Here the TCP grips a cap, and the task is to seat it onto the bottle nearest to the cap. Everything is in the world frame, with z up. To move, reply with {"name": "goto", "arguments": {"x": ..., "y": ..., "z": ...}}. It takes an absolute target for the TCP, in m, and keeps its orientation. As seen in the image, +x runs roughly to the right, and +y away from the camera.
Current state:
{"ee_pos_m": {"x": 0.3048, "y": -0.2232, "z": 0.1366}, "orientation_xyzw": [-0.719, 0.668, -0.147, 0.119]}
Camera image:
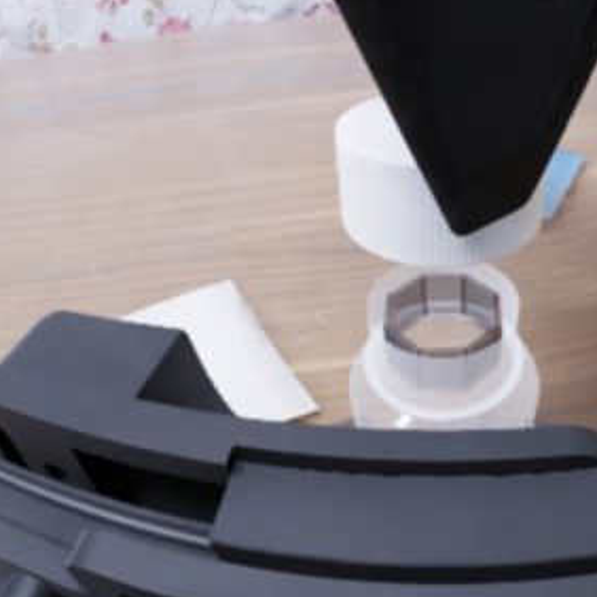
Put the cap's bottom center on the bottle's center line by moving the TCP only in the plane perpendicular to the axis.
{"name": "goto", "arguments": {"x": 0.3047, "y": -0.2231, "z": 0.1366}}
